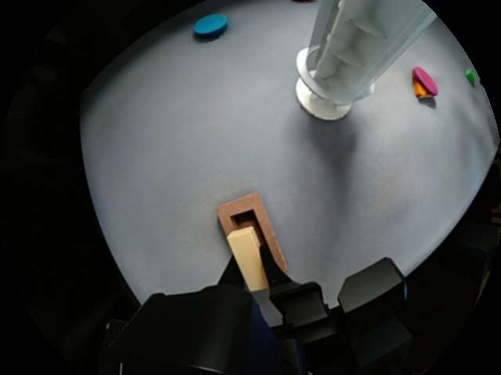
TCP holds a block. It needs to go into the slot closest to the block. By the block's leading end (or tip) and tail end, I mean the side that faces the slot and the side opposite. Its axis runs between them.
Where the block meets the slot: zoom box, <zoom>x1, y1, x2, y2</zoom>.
<zoom>200, 170, 350, 320</zoom>
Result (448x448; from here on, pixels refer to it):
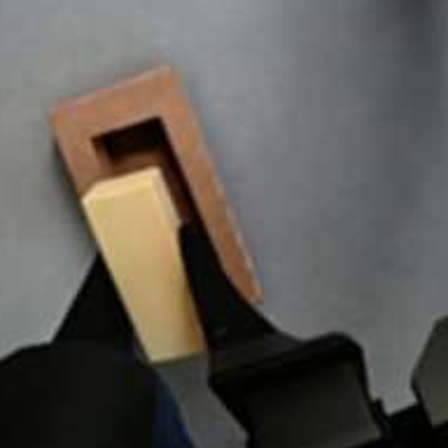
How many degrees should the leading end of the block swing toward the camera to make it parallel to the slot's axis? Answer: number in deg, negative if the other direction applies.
1.9
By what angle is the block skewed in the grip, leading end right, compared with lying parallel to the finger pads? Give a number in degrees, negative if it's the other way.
-1.1
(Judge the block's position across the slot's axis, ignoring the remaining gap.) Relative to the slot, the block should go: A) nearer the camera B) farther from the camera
A
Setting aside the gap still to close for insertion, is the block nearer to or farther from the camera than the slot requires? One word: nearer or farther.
farther
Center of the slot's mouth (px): (158,209)
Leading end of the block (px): (158,254)
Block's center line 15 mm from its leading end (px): (154,271)
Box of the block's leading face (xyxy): [97, 166, 217, 330]
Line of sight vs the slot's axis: 18.9°
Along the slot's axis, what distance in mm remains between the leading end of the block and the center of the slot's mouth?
Unclear at this size: roughly 0 to 17 mm. A closer look would help.
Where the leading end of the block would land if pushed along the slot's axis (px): (161,243)
